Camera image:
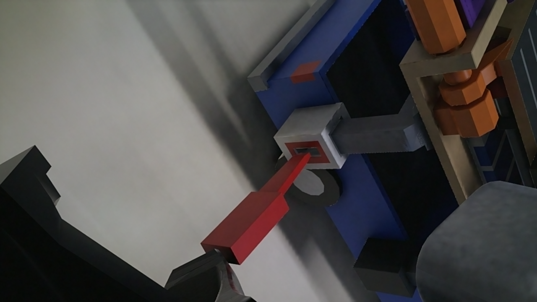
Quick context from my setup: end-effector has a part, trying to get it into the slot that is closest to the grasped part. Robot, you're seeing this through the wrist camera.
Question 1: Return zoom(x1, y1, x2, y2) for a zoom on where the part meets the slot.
zoom(240, 120, 340, 220)
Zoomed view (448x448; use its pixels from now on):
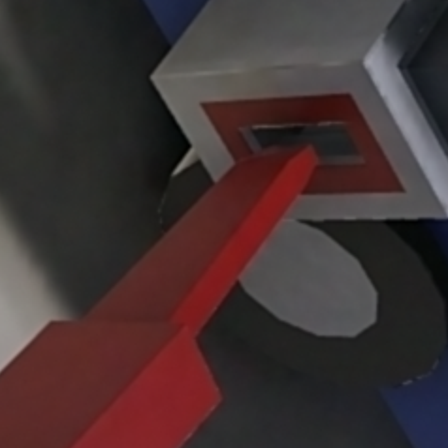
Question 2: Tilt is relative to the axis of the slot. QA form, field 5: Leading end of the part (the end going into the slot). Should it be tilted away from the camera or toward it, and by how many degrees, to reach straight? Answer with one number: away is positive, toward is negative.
-5°
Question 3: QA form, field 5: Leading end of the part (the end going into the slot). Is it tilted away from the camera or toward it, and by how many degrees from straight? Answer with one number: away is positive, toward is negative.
5°
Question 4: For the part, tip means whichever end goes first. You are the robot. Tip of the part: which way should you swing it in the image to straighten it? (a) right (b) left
b
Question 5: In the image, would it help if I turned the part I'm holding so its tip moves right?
No
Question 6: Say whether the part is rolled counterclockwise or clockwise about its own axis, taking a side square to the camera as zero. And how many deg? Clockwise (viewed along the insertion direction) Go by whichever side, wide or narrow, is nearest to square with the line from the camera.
clockwise, 33 degrees
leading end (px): (293, 151)
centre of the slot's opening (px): (301, 146)
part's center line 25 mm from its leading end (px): (166, 285)
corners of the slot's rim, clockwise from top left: (243, 131), (341, 126), (360, 162), (263, 165)
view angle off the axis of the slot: 53 degrees
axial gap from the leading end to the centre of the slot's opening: 1.3 mm
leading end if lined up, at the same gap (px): (295, 154)
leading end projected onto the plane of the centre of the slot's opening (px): (299, 143)
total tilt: 8 degrees
